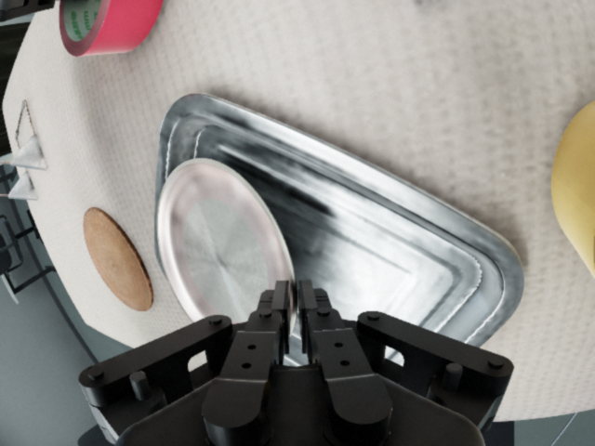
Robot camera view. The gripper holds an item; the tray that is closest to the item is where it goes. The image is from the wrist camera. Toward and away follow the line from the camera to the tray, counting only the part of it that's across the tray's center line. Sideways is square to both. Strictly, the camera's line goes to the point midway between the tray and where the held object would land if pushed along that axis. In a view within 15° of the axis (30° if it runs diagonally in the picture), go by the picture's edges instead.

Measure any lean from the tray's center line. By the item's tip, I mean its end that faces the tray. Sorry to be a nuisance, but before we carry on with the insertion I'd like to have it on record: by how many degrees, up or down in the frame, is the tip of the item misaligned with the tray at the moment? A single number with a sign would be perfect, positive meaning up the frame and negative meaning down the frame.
-14°
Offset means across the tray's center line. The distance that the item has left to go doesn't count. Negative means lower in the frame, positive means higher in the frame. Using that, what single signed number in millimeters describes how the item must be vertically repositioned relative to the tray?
-42.2 mm
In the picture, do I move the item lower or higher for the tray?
Move it lower in the picture.
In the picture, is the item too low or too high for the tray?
It's too high in the picture.
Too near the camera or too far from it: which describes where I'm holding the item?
Too far from it.
